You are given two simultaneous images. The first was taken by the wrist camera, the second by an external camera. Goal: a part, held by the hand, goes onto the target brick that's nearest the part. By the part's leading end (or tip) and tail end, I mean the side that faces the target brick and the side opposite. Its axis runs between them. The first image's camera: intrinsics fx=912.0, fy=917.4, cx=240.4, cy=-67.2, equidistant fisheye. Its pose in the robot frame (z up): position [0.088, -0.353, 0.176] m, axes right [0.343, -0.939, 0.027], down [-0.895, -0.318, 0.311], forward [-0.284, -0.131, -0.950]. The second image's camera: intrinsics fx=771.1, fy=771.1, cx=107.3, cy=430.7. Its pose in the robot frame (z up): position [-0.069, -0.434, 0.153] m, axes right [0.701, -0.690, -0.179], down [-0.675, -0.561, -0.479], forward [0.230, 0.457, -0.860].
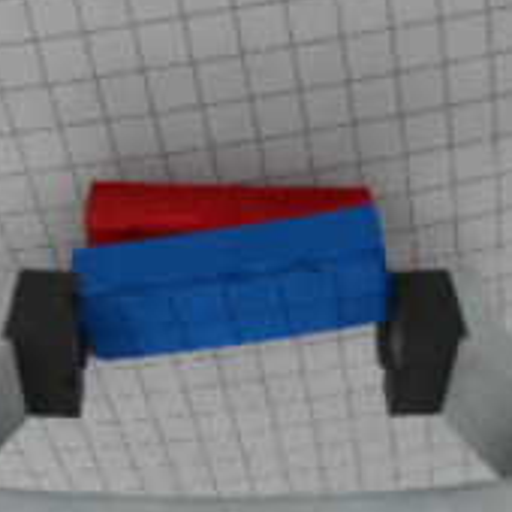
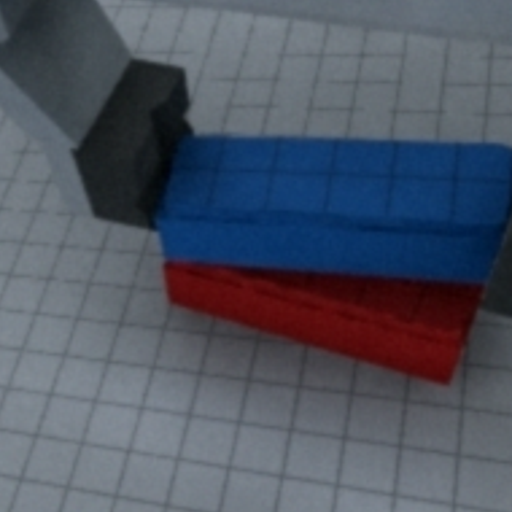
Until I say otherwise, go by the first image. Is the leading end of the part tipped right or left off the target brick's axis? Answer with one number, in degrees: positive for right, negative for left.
0
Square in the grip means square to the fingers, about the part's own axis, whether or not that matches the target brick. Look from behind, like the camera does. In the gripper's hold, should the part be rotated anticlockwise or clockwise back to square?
It should be rotated clockwise by 12 degrees.
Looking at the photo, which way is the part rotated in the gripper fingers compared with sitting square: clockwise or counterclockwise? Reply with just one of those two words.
counterclockwise
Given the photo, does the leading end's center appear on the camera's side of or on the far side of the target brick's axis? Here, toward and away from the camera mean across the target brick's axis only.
Camera's side
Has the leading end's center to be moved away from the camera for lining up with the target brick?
Yes
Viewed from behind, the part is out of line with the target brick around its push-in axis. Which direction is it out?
Counterclockwise
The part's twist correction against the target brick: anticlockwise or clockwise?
The twist correction is clockwise.
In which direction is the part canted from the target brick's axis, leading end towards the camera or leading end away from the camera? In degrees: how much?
Towards, 4°
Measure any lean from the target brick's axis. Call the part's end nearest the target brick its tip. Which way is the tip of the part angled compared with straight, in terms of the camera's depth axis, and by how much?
Toward the camera, 4°
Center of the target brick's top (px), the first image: [229, 263]
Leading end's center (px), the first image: [230, 265]
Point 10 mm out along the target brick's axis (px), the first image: [231, 303]
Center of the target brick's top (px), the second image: [319, 259]
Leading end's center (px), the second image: [327, 228]
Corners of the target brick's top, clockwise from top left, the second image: [202, 195], [488, 263], [460, 337], [166, 256]
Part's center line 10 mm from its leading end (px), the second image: [330, 182]
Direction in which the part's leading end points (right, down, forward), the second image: [0.21, 0.41, 0.89]
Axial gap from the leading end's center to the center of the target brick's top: 4 mm
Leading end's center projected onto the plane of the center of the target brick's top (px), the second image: [325, 246]
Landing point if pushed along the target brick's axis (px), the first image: [229, 250]
